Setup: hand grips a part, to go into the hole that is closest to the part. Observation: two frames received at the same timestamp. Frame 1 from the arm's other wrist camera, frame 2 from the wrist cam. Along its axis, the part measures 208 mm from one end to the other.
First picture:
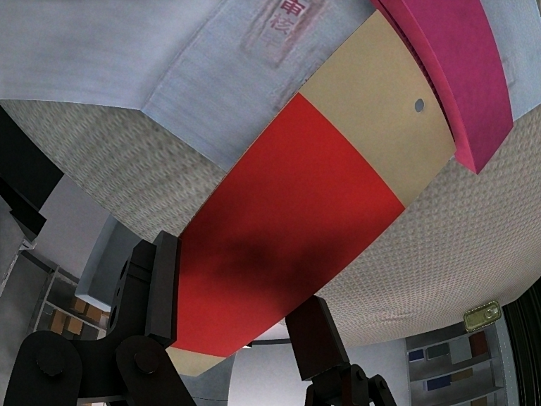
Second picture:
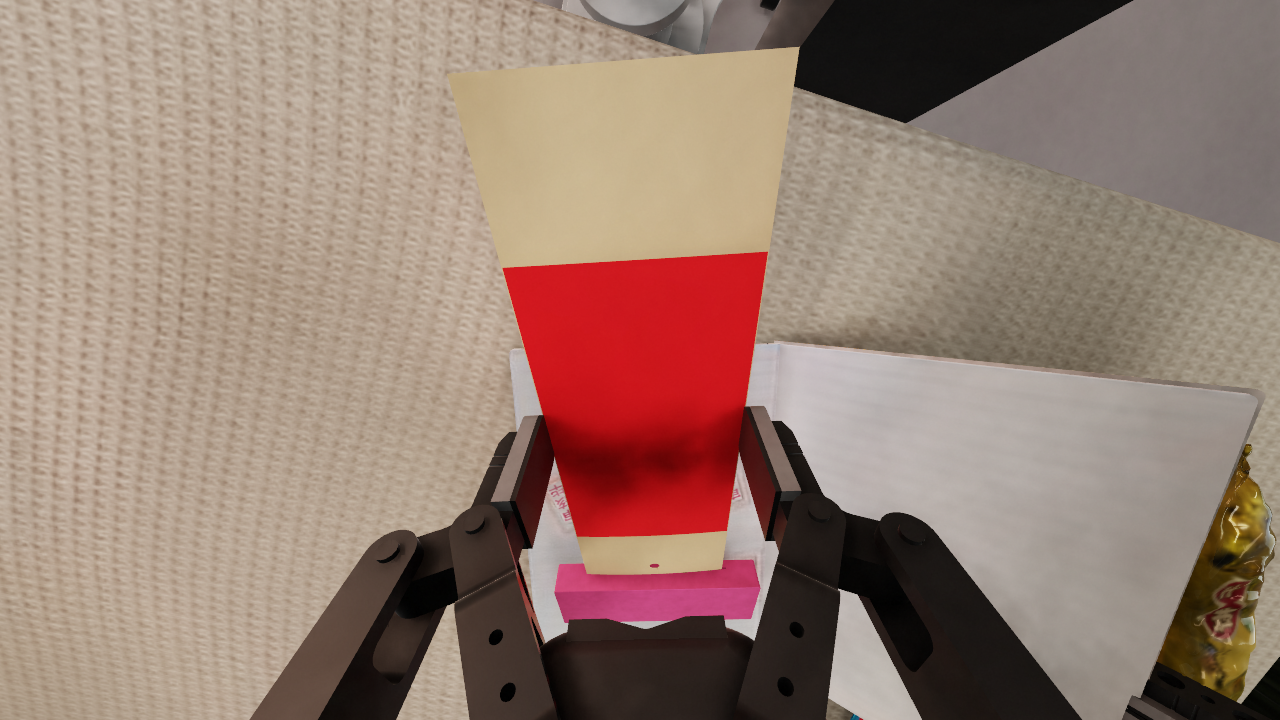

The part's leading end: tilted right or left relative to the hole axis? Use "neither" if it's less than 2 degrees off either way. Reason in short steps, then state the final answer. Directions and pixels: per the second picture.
Leading end at [654, 572]
50 mm back along its center line: [650, 517]
If it were straight, that would be at [652, 515]
The difference has a component of 2.0 px left
At about 2.28 px/mm, that's 2.0 / 2.28 = 0.9 mm
Its back end leans asin(0.9 / 50) = 1° that way, so its leading end points right
Answer: neither

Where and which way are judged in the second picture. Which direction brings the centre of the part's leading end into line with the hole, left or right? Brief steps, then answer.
Leading end at [654, 572], hole at [658, 571]
Gap along the axis ≈ 2.7 mm
Pushed straight in, it lands at [654, 575]
Its miss has a component of 4.7 px left
Scale that way ≈ 1.92 px/mm
Offset = 4.7 / 1.92 = 2.4 mm
Answer: Right

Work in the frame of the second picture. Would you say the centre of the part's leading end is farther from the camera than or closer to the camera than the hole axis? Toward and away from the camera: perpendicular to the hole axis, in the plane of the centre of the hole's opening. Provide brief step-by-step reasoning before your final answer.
The second picture: leading end at [654, 572], hole at [658, 571]
The first picture: leading end at [431, 90], hole at [429, 79]
Let g be the gap along the axis, d the offset away from the second picture's camera, and s the offset to the right in the second picture
s ≈ -2.5 mm
In the second picture it looks -0.6 mm out along the axis: 0.44 g + 0.9 d + 0.01 s = -0.6
In the first picture it looks 2.4 mm out along the axis: 0.87 g + 0.37 d - 0.31 s = 2.4
Solving: g = 2.7 mm, d = -2.0 mm
Answer: Closer

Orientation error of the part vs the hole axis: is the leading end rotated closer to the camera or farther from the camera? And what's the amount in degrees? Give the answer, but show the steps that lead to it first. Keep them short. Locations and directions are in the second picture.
Leading end at [654, 572]
50 mm back along its center line: [650, 517]
If it were straight, that would be at [652, 515]
The difference has a component of 1.5 px closer to the camera
At about 2.07 px/mm, that's 1.5 / 2.07 = 0.7 mm
Its back end leans asin(0.7 / 50) = 1° that way, so its leading end points farther from the camera
Answer: Farther, 1 degree
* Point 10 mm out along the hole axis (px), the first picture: [413, 97]
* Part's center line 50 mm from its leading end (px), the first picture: [340, 192]
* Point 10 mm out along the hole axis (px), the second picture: [658, 561]
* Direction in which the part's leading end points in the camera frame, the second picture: [0.05, 0.81, 0.58]
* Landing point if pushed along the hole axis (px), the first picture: [435, 86]
